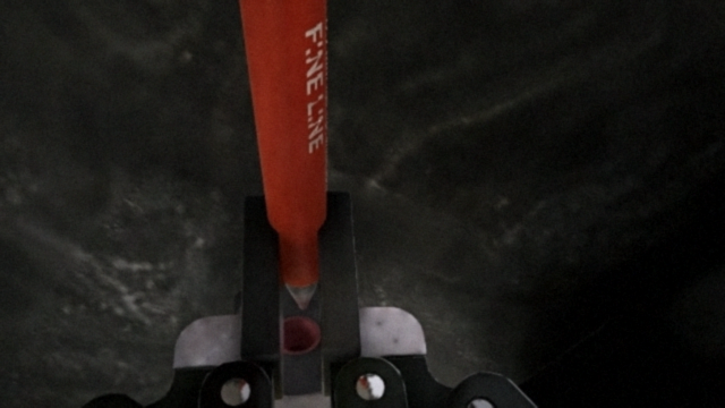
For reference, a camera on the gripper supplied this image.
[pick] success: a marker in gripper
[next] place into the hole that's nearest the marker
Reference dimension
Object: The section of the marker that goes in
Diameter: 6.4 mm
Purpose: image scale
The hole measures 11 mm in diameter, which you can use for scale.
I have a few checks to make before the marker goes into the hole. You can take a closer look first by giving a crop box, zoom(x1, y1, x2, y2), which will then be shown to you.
zoom(180, 140, 410, 370)
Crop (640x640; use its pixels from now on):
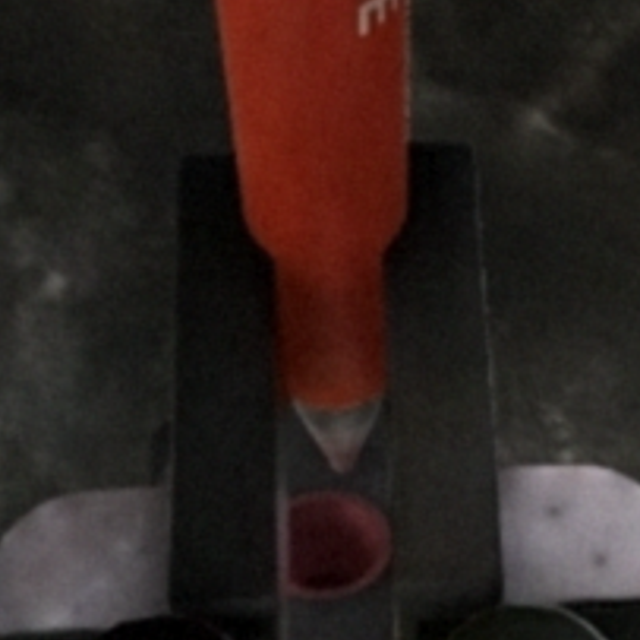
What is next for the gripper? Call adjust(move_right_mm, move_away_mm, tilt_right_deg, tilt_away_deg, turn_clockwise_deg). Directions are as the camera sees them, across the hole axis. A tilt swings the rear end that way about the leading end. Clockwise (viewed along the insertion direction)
adjust(-2.1, 0.0, 1, 16, 0)
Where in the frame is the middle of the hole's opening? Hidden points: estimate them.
[324, 543]
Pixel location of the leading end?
[342, 466]
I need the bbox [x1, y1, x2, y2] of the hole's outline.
[267, 499, 381, 589]
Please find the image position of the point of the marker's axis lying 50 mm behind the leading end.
[321, 151]
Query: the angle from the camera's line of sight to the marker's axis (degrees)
26°
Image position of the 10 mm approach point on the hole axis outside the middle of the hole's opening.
[320, 472]
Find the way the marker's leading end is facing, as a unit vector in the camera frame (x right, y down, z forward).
[-0.04, 0.57, 0.82]
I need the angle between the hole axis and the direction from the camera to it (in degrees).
40°
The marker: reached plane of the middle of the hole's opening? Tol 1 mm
no
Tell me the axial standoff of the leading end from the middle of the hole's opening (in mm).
10.6 mm
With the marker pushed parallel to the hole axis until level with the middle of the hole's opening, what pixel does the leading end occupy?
[346, 541]
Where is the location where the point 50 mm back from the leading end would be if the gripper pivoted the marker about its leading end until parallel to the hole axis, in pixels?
[321, 16]
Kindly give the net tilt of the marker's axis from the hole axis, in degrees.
16°
